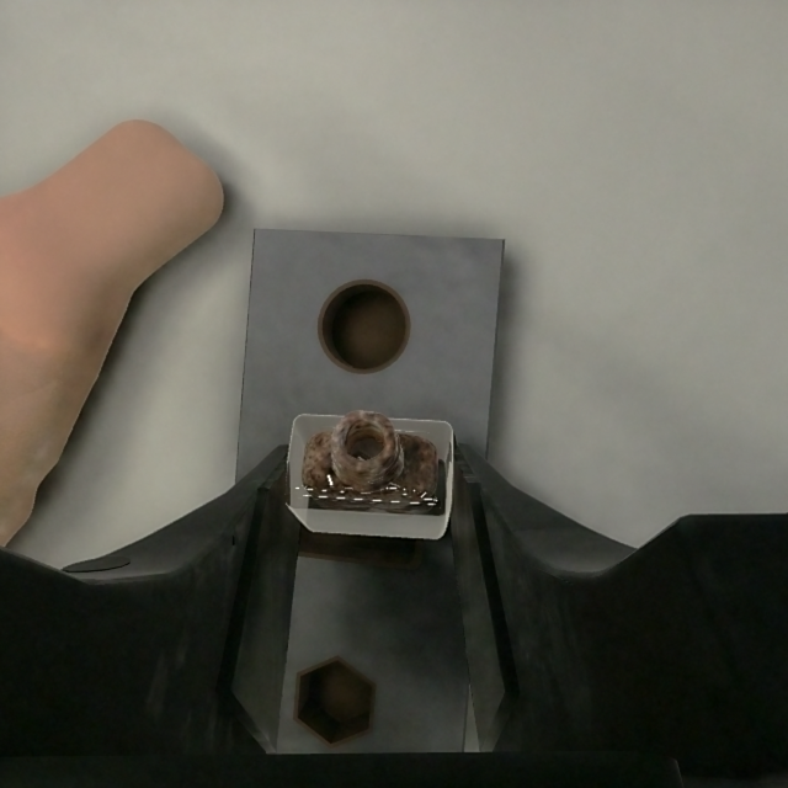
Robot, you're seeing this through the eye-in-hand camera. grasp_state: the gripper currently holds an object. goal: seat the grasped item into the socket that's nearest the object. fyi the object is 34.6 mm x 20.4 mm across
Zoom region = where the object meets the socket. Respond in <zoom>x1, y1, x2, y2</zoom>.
<zoom>240, 390, 570, 720</zoom>
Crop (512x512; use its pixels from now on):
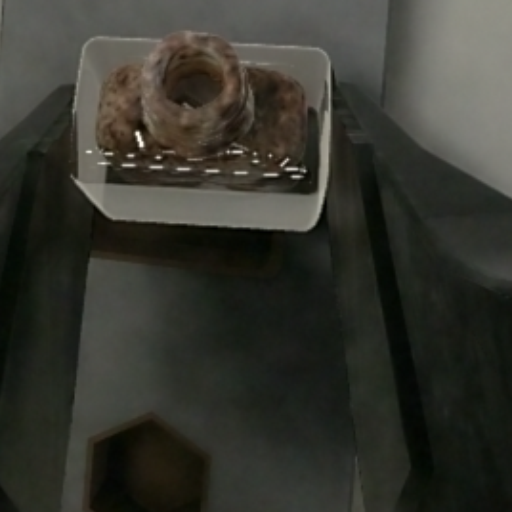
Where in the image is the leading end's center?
(213, 164)
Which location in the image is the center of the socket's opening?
(168, 193)
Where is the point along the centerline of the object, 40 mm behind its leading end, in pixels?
(195, 90)
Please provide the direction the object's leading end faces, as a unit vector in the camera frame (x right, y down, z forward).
[0.03, 0.38, 0.92]
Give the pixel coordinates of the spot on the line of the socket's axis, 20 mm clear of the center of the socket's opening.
(140, 219)
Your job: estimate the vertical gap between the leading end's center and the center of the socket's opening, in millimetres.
8.3 mm
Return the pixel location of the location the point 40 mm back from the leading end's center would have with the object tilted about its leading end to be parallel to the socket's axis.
(158, 219)
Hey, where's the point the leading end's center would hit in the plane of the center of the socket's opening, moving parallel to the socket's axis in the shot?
(221, 156)
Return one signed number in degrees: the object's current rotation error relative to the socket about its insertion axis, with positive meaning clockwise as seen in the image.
-3
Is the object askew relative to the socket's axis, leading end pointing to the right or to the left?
Left
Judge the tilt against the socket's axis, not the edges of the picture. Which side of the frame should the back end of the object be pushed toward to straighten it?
Left
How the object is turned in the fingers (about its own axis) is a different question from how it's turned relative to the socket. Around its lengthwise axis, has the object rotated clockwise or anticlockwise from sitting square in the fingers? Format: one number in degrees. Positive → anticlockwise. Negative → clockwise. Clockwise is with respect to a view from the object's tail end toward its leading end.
-5
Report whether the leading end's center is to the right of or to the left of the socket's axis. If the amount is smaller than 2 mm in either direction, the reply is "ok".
Right
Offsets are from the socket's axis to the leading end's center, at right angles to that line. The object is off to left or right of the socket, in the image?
Right
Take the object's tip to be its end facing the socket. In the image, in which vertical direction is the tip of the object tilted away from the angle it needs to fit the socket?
Down
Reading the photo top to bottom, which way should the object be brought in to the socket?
Toward the bottom
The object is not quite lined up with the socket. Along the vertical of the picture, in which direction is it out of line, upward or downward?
Upward
